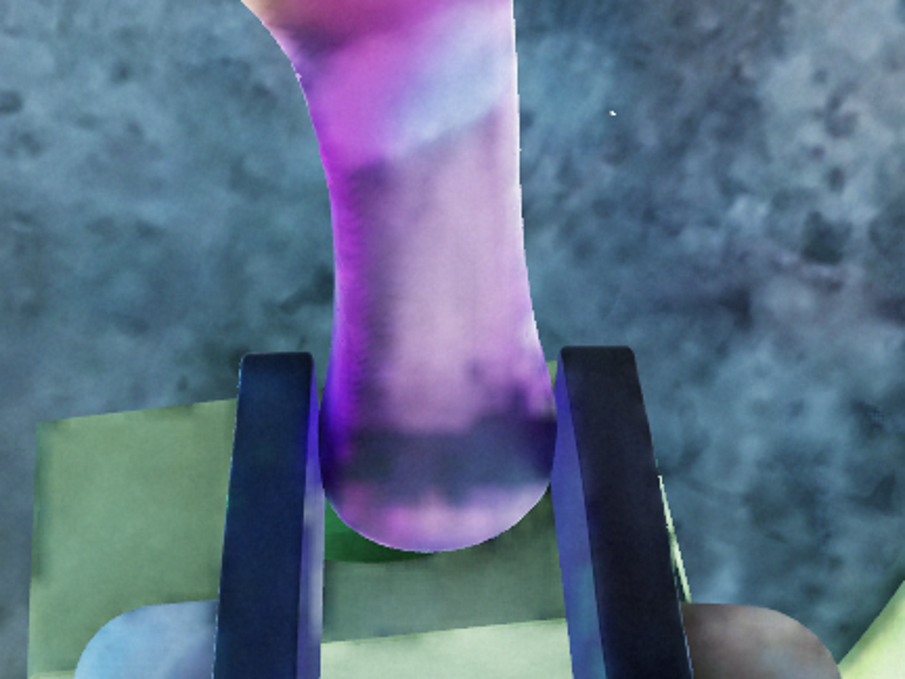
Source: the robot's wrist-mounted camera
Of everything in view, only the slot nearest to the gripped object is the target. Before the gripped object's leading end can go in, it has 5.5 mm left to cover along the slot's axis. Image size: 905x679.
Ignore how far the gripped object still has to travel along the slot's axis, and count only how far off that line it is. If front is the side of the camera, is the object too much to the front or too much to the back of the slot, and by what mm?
Too much to the front, 4 mm.

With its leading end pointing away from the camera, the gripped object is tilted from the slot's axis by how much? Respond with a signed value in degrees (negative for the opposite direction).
7

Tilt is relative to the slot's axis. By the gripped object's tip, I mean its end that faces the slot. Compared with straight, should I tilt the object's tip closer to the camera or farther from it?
Closer to the camera.

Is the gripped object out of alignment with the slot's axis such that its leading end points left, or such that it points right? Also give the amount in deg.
right, 1°

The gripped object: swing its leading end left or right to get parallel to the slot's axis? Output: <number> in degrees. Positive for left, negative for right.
1
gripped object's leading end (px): (445, 518)
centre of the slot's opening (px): (394, 508)
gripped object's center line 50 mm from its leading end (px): (427, 308)
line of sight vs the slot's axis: 27°
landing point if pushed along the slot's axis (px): (446, 540)
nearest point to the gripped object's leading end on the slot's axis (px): (391, 485)
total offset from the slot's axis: 7 mm
